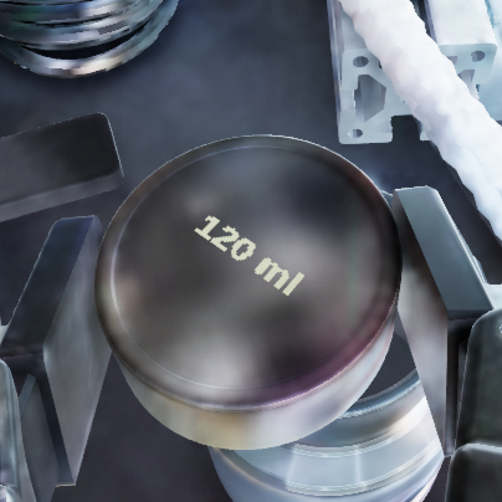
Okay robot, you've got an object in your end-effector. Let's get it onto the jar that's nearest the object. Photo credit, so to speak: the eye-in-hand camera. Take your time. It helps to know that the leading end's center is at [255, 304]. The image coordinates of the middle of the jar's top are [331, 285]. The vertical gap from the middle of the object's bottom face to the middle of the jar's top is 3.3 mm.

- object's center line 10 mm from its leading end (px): [250, 274]
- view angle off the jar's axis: 28 deg
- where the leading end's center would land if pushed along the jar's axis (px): [256, 312]

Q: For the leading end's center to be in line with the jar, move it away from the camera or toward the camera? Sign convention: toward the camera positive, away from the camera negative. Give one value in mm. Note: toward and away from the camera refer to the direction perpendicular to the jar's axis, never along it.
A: -4.7

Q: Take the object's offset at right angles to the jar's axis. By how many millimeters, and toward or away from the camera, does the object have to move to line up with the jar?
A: 4.7 mm away from the camera.

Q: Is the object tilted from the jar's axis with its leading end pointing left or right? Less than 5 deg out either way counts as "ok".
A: ok

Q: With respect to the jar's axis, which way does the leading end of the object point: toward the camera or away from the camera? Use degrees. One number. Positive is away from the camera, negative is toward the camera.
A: -1
